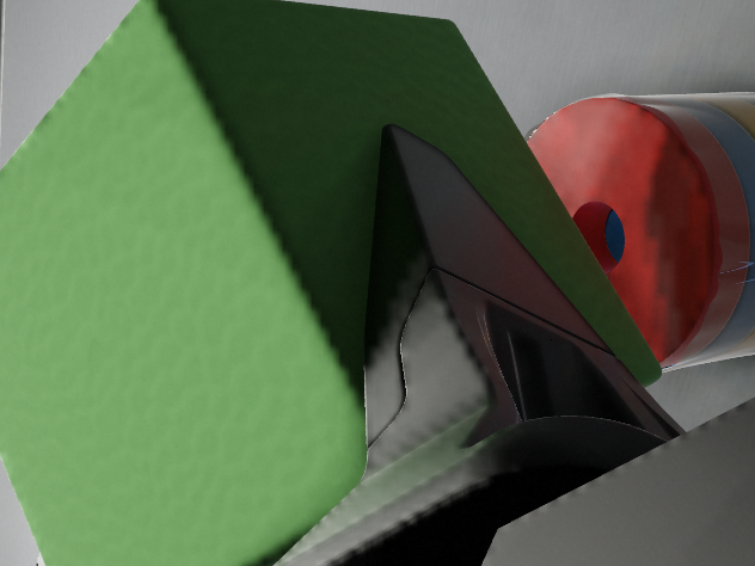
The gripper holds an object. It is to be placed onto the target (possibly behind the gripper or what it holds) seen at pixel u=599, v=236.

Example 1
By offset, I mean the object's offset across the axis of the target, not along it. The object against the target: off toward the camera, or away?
away
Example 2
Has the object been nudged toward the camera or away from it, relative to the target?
Away from it
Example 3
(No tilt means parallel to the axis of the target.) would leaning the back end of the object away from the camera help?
yes
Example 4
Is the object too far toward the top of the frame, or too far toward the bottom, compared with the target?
Too far toward the bottom
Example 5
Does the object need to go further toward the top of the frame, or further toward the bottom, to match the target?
Further toward the top
